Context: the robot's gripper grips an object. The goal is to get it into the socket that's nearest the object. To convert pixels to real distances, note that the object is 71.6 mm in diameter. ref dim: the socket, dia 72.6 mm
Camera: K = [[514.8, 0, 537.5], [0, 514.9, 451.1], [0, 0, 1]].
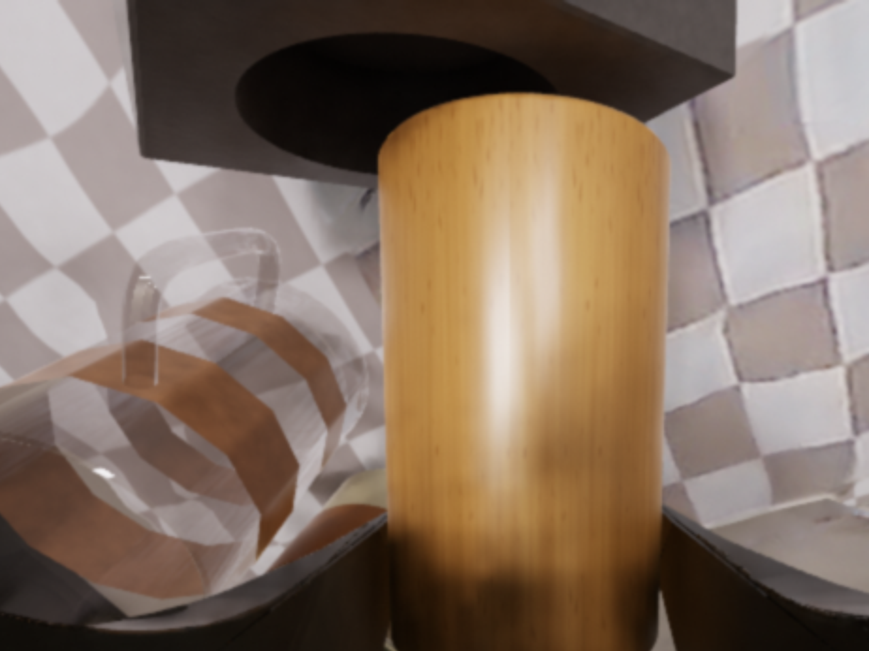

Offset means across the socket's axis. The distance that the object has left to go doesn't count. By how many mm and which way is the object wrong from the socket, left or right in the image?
26.9 mm right

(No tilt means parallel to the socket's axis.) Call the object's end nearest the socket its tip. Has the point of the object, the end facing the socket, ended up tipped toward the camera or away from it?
Away from it

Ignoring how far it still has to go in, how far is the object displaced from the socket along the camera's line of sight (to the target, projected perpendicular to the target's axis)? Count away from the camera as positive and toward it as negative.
+5.1 mm

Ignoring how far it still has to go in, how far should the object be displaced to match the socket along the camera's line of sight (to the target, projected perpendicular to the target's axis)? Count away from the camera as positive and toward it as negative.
-5.1 mm

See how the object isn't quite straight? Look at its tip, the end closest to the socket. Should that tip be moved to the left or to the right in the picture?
Left

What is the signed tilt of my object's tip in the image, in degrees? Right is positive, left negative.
4°

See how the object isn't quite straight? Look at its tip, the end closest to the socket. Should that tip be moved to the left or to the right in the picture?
Left
